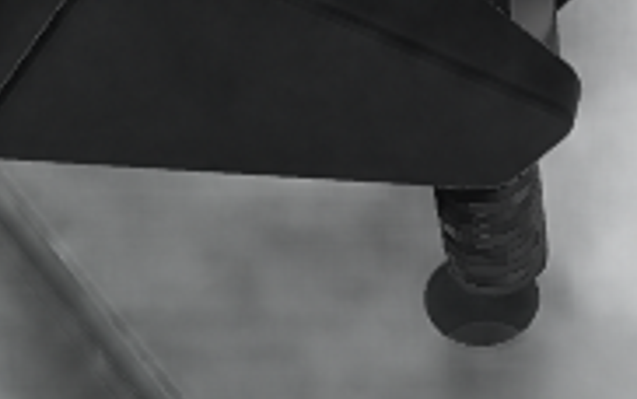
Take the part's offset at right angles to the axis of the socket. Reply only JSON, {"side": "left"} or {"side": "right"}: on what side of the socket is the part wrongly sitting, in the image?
{"side": "right"}
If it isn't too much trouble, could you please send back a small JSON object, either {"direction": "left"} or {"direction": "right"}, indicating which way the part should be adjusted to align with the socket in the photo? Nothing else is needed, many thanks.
{"direction": "left"}
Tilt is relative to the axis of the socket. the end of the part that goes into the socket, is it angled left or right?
right
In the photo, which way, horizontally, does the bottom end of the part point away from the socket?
Right
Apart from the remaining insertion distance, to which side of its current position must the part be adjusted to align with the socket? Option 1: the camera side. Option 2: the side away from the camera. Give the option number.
1
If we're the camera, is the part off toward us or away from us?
away from us
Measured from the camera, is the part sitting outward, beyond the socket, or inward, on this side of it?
Outward
